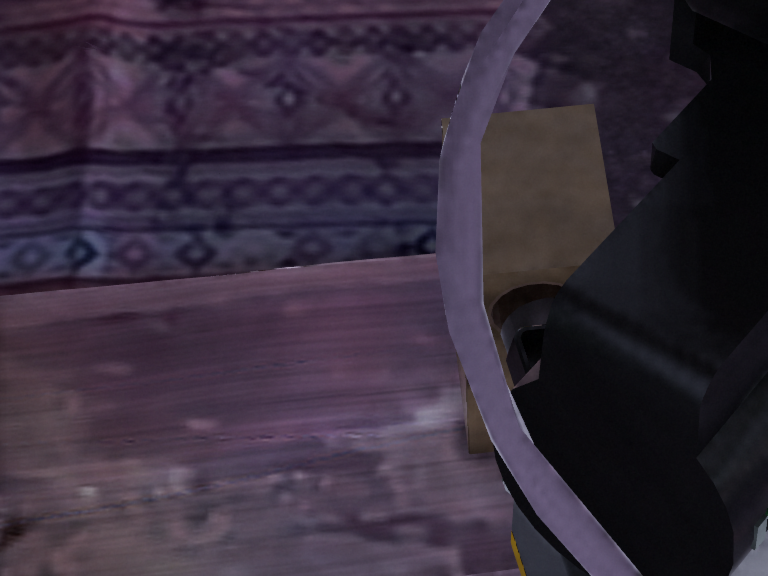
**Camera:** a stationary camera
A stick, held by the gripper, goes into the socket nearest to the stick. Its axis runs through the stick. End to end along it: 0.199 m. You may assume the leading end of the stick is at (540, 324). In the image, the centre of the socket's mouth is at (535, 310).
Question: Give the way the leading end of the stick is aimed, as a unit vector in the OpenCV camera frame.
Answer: [-0.25, -0.74, 0.62]

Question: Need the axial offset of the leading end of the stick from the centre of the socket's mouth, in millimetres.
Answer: 6.2

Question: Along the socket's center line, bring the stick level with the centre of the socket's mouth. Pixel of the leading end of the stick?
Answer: (537, 306)

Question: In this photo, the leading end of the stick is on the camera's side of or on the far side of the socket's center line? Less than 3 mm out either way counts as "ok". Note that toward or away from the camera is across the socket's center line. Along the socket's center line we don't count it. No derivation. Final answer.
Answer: ok

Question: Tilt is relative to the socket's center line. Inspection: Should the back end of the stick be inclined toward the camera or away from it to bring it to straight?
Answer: The back end should be inclined 2° away from the camera.

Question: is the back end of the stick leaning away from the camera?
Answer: no

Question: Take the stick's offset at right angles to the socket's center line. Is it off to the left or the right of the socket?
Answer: right
